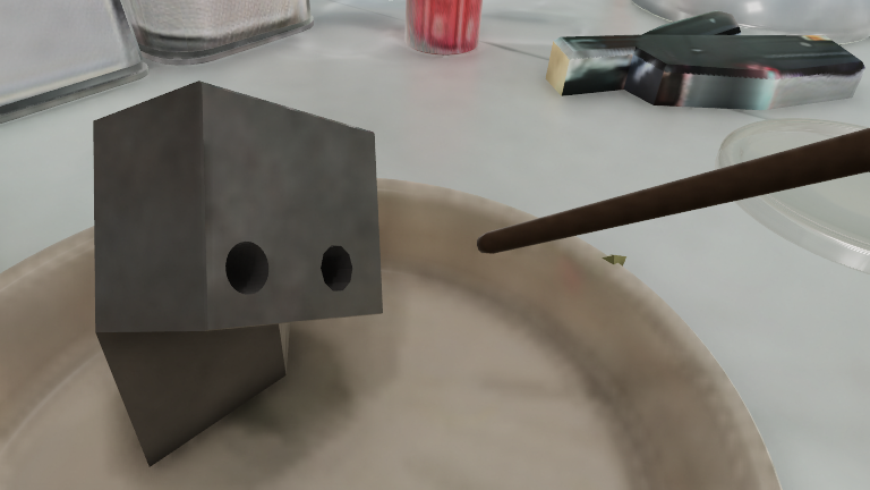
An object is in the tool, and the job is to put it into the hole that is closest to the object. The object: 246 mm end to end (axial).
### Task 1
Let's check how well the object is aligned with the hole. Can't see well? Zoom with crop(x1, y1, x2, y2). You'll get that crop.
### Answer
crop(260, 60, 650, 450)
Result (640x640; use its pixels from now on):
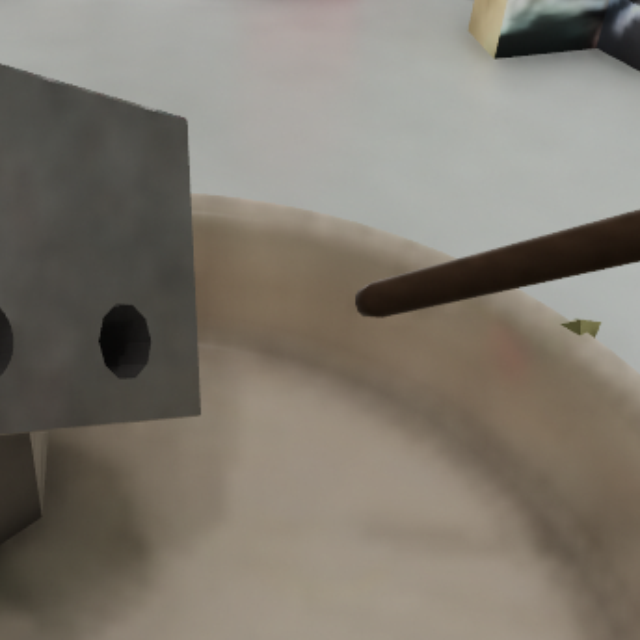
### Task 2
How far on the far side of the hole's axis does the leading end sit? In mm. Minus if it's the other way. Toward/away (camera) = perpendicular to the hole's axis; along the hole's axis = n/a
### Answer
4
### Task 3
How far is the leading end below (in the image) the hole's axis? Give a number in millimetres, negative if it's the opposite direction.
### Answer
-2
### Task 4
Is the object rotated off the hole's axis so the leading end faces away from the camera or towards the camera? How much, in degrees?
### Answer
2.9° away
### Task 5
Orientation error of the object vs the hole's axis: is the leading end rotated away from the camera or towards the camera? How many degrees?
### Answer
2.9° away
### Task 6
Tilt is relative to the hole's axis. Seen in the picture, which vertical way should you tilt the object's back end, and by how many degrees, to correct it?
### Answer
Down, 7.0°
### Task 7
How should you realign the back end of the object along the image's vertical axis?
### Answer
Tilt it down
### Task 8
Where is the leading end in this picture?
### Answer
(362,303)
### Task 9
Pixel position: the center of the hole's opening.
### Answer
(125,341)
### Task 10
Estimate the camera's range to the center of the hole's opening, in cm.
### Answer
12.9 cm
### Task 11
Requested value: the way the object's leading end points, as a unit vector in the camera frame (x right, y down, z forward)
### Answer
[-0.78, 0.20, 0.59]
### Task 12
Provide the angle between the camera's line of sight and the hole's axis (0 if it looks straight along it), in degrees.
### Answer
47.3
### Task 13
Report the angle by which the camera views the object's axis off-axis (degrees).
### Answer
58.3
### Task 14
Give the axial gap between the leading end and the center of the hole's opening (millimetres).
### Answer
32
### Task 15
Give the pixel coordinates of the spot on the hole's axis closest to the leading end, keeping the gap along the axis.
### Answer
(345,322)
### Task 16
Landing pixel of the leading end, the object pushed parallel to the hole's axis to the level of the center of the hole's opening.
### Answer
(146,324)
